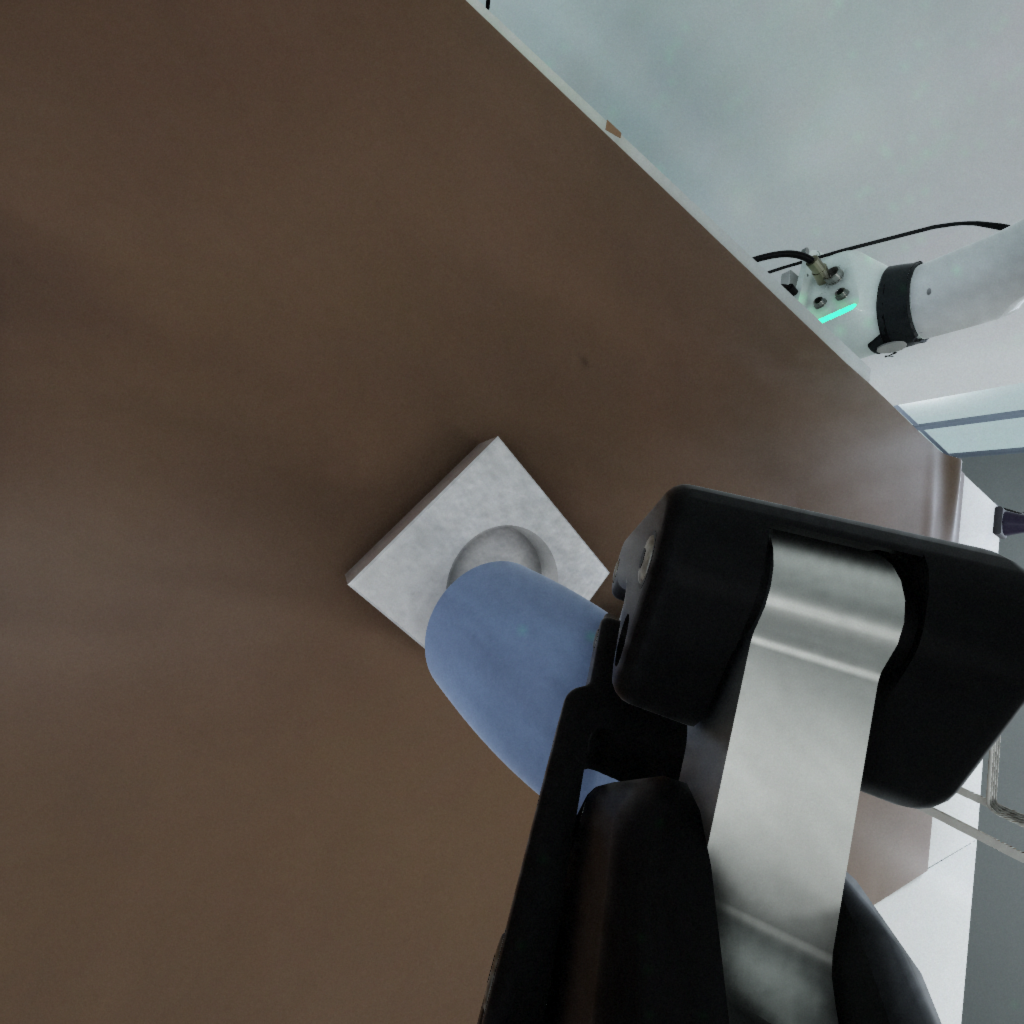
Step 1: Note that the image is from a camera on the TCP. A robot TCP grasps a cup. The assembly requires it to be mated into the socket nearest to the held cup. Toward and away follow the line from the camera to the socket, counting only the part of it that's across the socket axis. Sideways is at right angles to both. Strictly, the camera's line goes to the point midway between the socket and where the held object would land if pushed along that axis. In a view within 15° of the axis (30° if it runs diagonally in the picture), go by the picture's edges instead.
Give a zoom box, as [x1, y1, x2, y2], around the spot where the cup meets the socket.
[290, 470, 660, 840]
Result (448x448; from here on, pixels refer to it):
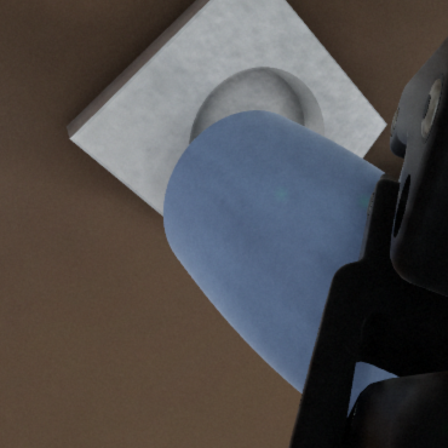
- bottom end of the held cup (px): [246, 194]
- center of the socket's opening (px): [262, 142]
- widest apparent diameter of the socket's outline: 154 px
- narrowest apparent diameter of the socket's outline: 132 px
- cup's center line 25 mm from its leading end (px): [275, 217]
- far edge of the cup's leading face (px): [303, 223]
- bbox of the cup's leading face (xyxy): [162, 110, 315, 278]
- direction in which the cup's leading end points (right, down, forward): [-0.51, -0.09, 0.86]
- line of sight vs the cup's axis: 36°
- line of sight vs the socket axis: 29°
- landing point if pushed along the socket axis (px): [222, 176]
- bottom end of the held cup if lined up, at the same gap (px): [290, 154]

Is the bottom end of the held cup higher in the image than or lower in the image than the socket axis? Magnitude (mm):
25.3 mm lower

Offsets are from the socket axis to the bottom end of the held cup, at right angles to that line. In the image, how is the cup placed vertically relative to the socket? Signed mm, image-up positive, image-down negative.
-25.3 mm

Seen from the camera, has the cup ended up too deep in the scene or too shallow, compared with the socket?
Too shallow

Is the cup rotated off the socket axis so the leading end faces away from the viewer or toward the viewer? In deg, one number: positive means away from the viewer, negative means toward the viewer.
-5
